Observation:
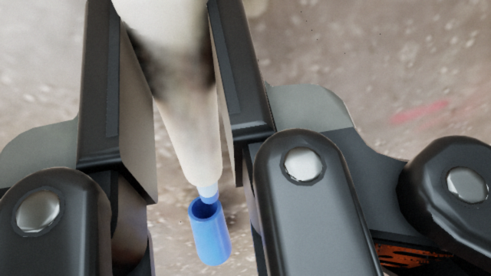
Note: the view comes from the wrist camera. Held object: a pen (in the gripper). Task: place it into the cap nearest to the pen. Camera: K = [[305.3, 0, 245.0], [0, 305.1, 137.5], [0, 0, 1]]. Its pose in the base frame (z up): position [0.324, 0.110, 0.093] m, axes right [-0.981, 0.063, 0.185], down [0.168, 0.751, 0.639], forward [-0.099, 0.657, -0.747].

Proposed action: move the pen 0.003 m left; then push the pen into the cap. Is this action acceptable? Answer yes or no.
No. Swing the pen's rear end 13° away from the camera, pivoting on its leading end. Then make that move, and slide it straight in.
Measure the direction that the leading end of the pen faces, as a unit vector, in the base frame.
[0.01, 0.98, -0.22]
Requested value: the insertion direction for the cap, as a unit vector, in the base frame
[0.00, 1.00, 0.00]
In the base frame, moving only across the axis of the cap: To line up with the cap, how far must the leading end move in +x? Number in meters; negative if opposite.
0.003
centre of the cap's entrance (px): (204, 207)
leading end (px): (211, 202)
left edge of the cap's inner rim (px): (191, 211)
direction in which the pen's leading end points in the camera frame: [0.01, 0.59, 0.80]
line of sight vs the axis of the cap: 38°
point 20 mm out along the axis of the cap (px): (196, 176)
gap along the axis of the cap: 0.002 m
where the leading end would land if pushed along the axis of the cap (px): (212, 205)
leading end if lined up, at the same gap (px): (203, 204)
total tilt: 13°
